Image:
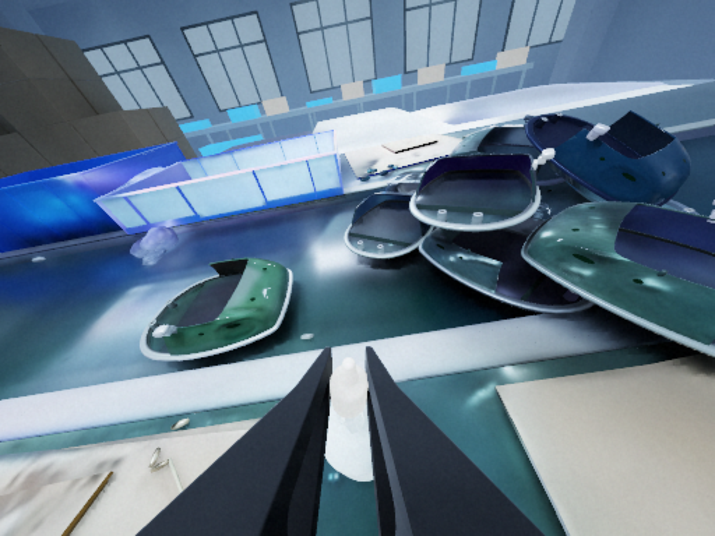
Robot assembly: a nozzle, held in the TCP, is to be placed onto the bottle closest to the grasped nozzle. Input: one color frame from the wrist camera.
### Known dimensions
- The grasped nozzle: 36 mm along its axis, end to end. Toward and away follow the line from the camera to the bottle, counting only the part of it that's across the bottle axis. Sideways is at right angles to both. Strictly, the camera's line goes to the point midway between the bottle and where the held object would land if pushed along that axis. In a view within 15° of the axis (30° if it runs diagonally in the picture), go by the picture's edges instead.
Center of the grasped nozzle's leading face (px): [349, 397]
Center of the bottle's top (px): [347, 411]
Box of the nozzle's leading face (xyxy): [331, 378, 367, 418]
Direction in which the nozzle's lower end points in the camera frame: [0.00, 0.76, 0.65]
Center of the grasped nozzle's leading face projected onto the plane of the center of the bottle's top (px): [355, 408]
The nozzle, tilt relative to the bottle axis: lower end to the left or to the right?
Left
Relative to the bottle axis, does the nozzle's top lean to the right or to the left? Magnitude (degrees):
8 degrees right
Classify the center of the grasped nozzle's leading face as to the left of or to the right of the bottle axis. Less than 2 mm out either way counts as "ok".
Right
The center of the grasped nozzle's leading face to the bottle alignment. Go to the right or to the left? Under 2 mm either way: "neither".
Left
